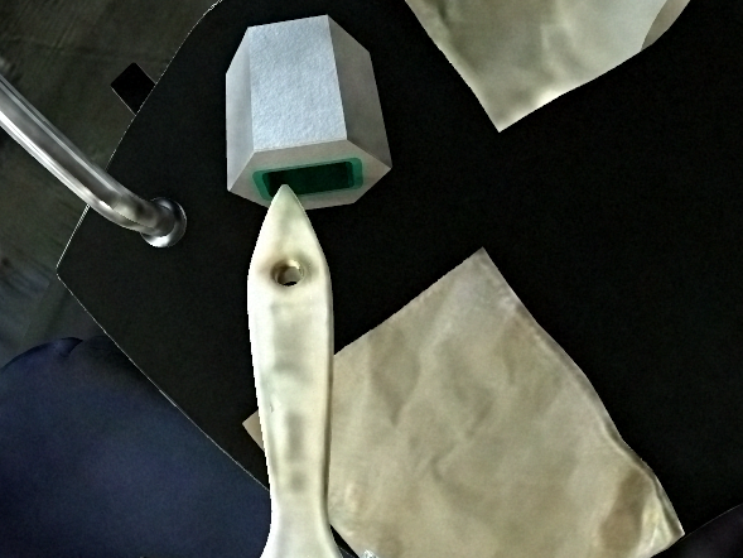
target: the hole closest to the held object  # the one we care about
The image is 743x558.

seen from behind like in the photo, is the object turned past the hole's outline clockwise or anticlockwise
clockwise
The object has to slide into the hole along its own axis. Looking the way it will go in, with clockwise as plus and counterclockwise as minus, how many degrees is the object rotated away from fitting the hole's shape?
+3.5°
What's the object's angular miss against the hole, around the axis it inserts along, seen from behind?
3.5 degrees clockwise
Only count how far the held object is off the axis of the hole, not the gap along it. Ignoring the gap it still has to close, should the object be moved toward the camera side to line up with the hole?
Yes
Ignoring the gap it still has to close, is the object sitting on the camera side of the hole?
No
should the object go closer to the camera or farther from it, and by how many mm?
closer to the camera, 1.5 mm
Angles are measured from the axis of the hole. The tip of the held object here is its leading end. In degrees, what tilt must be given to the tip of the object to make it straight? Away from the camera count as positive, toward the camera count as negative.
-12.0°
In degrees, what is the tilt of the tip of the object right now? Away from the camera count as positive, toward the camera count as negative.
+12.0°
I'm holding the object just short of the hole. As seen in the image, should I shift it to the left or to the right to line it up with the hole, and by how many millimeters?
To the right, 7.2 mm
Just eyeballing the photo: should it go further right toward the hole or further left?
It should go further right.
